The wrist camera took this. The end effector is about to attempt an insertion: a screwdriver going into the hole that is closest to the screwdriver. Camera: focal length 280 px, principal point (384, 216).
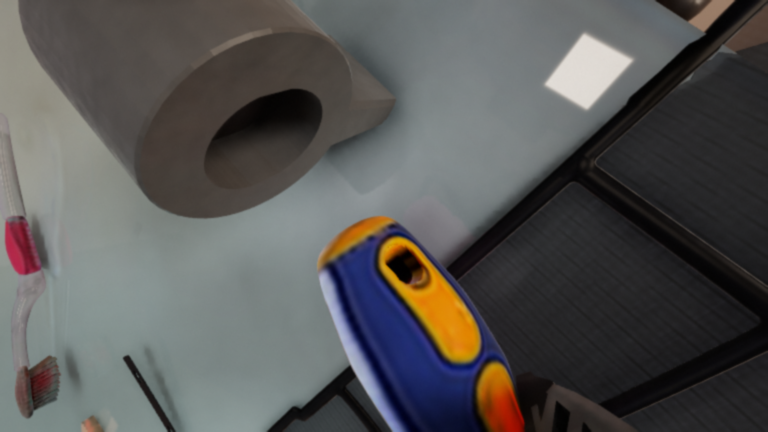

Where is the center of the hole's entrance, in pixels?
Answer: (270, 142)
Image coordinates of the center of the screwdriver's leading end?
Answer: (347, 227)
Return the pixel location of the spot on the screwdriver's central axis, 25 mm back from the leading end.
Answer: (399, 312)
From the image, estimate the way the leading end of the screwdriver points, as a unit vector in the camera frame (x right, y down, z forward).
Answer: [-0.53, -0.84, 0.09]
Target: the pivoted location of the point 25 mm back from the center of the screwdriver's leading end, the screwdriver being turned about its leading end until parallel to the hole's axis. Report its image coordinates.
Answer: (415, 301)
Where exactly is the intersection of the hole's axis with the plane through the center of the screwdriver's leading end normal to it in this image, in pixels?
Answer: (342, 221)
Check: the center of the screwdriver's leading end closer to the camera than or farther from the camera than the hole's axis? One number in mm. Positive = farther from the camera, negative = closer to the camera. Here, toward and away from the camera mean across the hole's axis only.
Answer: +10
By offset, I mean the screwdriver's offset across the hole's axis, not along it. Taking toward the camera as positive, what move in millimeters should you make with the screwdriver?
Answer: 10 mm
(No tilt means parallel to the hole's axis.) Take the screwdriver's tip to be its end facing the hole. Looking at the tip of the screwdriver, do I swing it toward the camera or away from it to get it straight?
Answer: Away
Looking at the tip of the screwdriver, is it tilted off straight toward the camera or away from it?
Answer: Toward
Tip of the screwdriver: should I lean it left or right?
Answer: Left.
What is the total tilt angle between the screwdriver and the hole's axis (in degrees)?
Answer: 11
